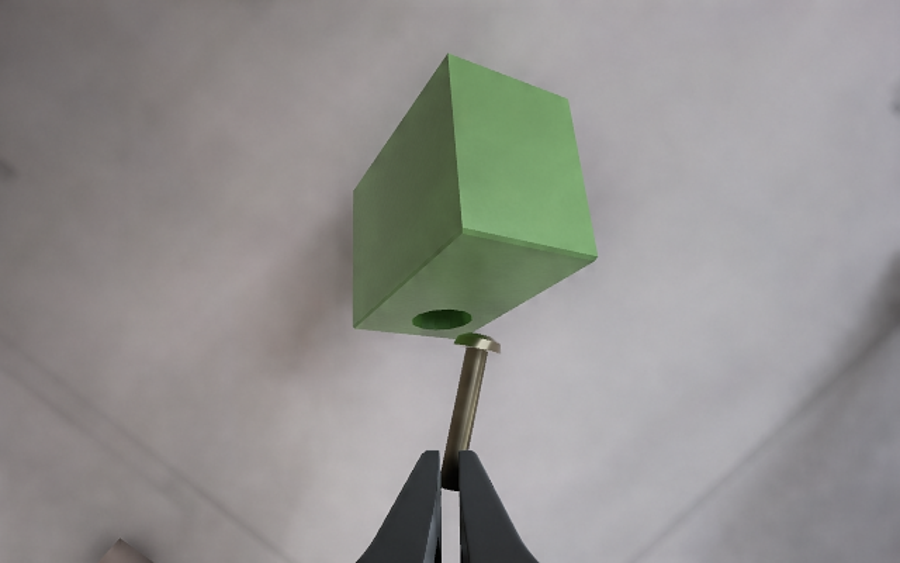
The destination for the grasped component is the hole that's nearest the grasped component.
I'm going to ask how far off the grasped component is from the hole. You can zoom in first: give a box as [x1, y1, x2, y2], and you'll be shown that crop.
[340, 220, 670, 550]
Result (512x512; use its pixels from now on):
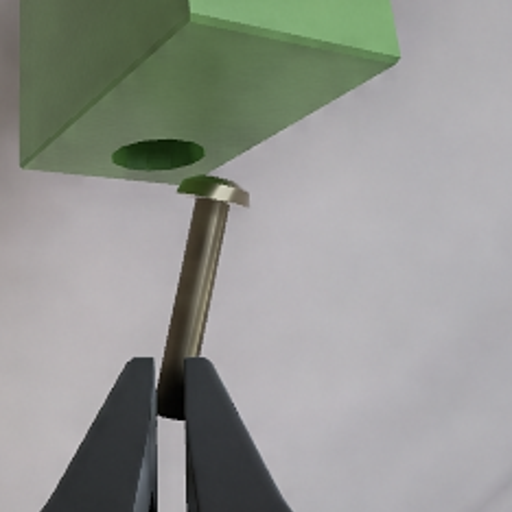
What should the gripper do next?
Swing the grasped component's back end 16.1 degrees right and 12.7 degrees closer to the camera, pivoting on its leading end. Move the grasped component 7.8 mm left and 2.6 mm farther from the camera. Then slide it straight in.
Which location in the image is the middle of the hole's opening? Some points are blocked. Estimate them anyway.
(158, 155)
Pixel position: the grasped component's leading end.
(217, 179)
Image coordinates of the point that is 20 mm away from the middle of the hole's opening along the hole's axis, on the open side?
(167, 300)
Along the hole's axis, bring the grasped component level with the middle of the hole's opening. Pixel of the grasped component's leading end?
(214, 145)
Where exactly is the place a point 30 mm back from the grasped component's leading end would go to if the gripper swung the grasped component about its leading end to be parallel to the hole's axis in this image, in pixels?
(238, 416)
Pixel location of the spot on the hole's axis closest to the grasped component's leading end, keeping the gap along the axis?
(160, 188)
